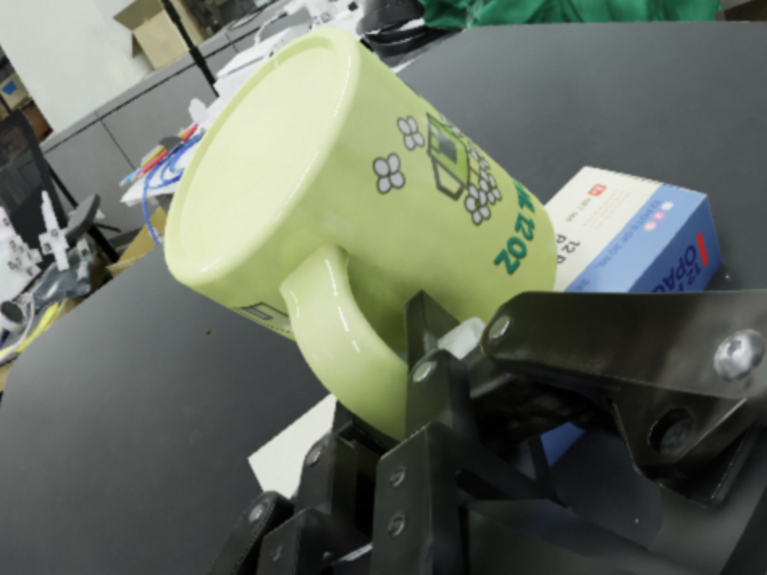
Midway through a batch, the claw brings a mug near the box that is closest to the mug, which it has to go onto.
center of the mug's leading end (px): (455, 283)
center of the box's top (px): (480, 340)
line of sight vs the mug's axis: 46°
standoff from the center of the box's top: 2.48 cm
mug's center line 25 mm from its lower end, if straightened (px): (425, 234)
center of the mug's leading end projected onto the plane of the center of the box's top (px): (482, 326)

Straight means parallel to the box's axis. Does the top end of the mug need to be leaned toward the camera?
No

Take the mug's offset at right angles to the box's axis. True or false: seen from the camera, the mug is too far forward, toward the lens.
False

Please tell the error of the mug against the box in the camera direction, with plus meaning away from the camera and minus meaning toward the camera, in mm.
+6.2 mm
